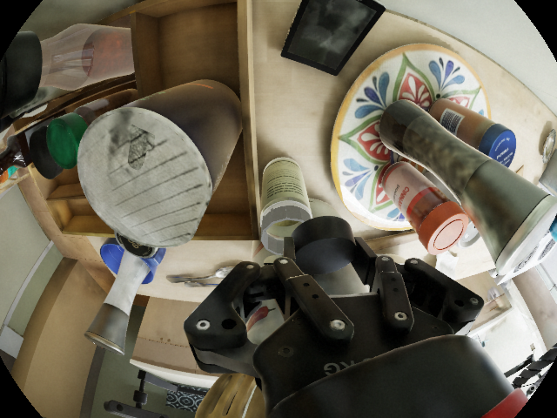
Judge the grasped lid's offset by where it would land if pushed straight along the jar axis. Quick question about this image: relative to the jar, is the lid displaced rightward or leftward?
It's displaced rightward.
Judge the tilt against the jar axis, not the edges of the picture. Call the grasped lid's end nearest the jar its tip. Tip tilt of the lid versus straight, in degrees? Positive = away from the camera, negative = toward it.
-6°
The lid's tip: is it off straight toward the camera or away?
Toward, by 6°.
